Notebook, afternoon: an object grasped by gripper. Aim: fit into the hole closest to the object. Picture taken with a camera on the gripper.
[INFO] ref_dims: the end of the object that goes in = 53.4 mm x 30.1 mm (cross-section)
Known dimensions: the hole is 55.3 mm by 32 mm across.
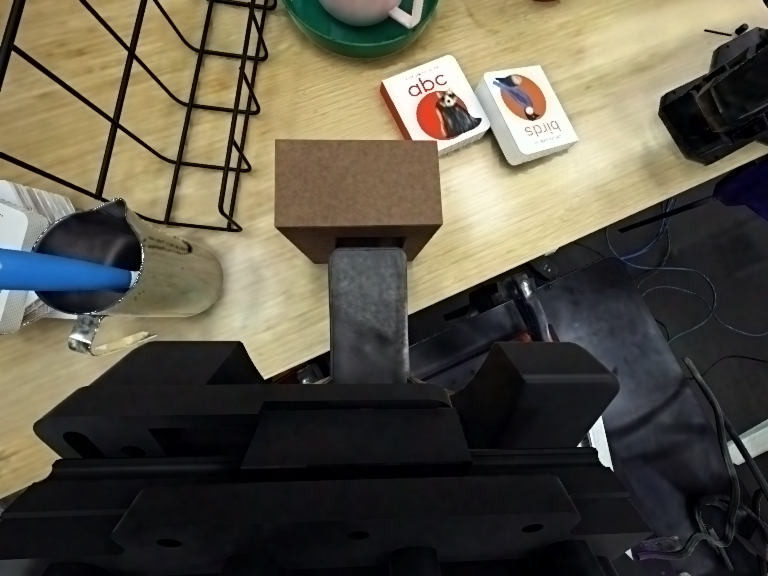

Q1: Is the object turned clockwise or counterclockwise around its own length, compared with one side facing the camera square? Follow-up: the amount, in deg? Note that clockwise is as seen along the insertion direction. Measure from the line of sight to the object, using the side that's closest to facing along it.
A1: 0°
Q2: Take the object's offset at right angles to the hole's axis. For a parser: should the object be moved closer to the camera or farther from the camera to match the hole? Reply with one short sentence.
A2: It should be moved farther from the camera.
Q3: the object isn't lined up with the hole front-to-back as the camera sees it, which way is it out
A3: forward, toward the camera
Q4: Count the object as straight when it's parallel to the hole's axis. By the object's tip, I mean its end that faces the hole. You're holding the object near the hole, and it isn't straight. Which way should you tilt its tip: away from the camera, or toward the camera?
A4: toward
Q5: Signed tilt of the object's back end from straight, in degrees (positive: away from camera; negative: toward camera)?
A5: -3°
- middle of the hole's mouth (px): [369, 243]
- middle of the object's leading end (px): [366, 252]
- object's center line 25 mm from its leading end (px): [367, 287]
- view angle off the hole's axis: 73°
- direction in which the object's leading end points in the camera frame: [-0.04, -0.99, 0.16]
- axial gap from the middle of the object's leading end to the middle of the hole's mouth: 10.8 mm
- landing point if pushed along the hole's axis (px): [366, 237]
